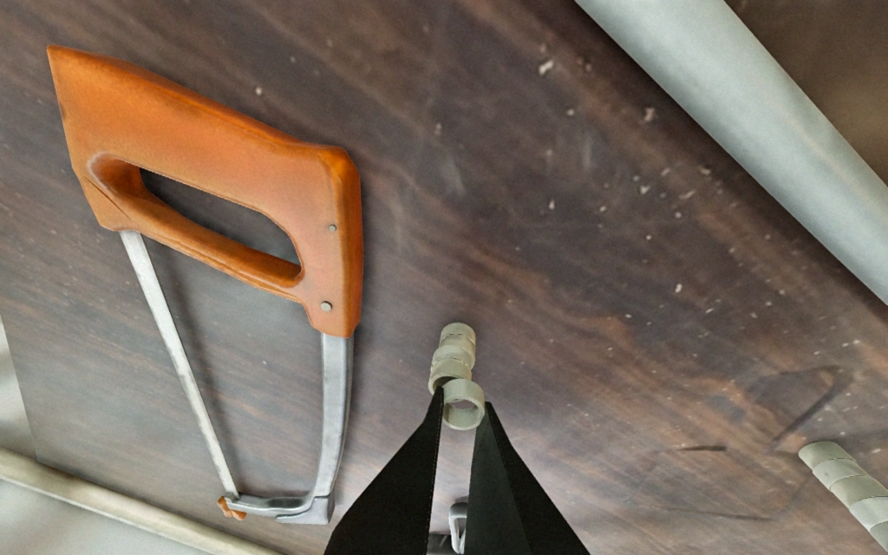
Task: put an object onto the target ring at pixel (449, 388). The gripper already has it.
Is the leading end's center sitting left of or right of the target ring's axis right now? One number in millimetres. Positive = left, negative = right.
-6.3
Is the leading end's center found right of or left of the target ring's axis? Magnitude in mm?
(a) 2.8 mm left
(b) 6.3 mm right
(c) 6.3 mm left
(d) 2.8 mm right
b
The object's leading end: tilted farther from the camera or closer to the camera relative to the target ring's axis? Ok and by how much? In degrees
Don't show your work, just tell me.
farther, 6.0 deg
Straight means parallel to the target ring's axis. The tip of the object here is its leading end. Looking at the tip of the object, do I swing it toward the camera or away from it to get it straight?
Toward
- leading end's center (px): (461, 395)
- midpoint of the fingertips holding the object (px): (455, 419)
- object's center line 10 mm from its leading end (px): (461, 412)
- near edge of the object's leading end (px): (463, 378)
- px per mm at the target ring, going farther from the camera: 1.4
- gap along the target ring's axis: 3.4 mm
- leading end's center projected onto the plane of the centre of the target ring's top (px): (462, 389)
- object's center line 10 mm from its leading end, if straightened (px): (460, 414)
